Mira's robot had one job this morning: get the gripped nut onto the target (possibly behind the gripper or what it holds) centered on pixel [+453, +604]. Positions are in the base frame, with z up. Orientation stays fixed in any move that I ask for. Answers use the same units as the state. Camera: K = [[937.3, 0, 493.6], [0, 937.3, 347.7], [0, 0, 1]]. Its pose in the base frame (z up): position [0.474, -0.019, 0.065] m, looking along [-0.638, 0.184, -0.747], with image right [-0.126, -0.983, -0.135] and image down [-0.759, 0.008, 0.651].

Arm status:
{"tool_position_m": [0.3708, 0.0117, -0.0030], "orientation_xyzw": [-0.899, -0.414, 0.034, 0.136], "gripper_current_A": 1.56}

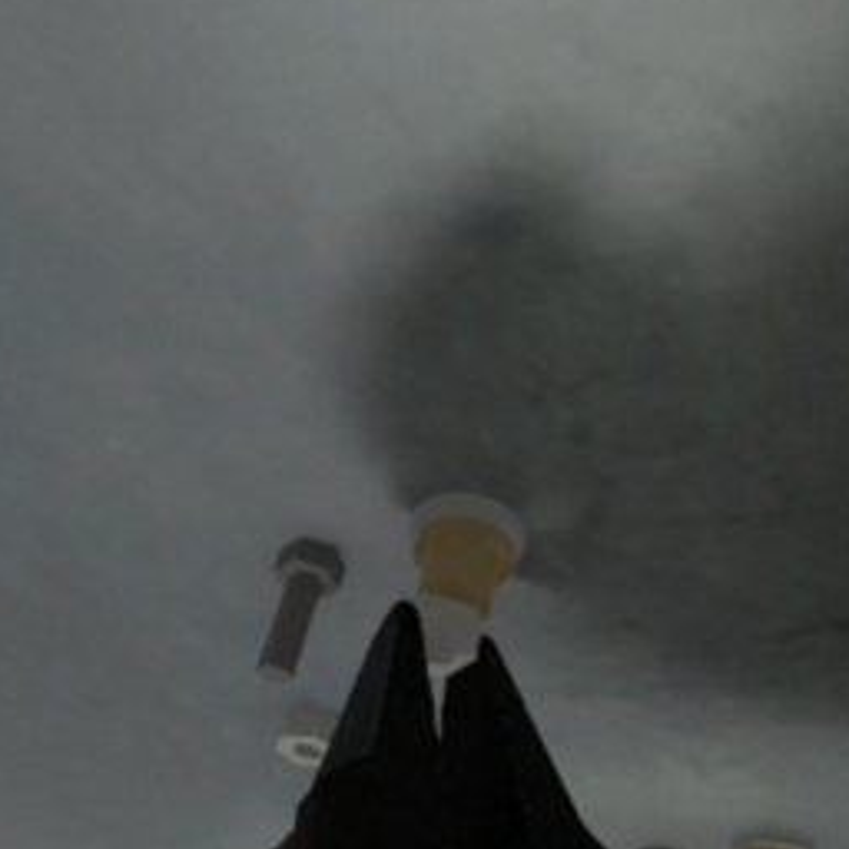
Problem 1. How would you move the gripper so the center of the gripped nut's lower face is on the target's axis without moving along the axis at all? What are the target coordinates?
[0.3703, 0.0102, -0.0030]
